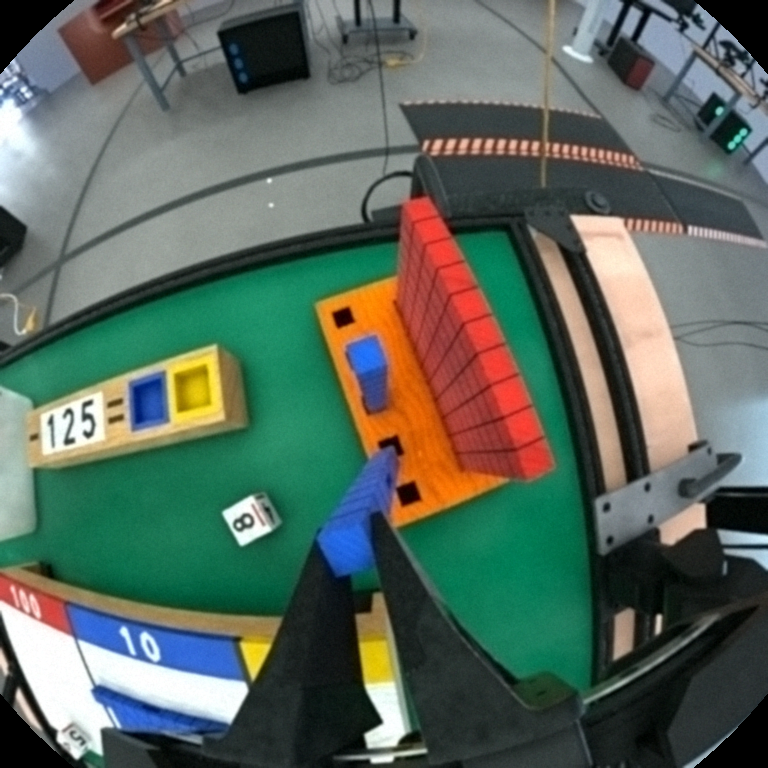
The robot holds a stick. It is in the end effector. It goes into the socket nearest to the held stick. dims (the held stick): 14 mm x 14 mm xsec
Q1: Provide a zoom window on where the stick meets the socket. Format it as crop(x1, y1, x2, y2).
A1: crop(340, 410, 440, 510)
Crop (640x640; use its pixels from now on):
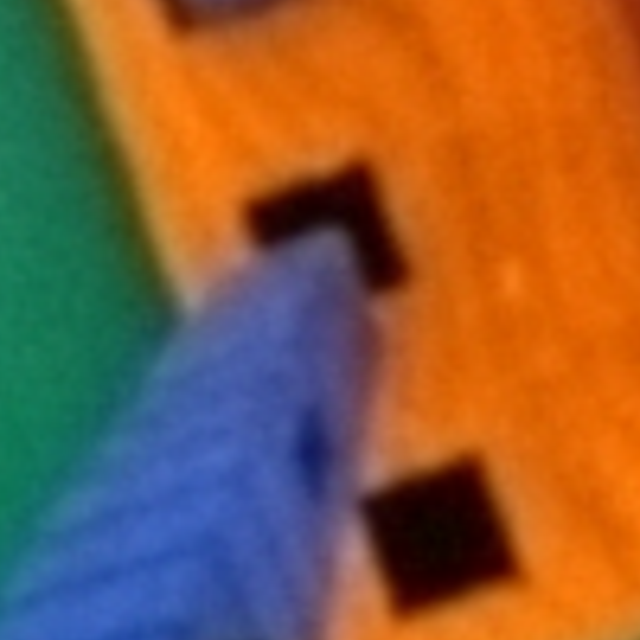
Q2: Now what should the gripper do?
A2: Swing the stick's rear end 5 degrees right and 11 degrees up in the image, pivoting on its lower end. Shift the stick 3.0 mm right and 7.3 mm up in the image. Then guide it straight in.
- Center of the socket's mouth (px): (327, 242)
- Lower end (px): (302, 308)
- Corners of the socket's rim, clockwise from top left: (234, 200), (369, 150), (420, 284), (285, 335)
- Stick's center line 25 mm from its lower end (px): (281, 359)
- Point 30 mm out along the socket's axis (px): (333, 236)
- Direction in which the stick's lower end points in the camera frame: [0.09, 0.02, 1.00]
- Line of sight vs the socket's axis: 2 degrees
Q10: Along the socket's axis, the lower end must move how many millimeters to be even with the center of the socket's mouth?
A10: Unclear from nearly end-on: roughly 0 to 20 mm. A look from the side would help.
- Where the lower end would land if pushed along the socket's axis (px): (301, 306)
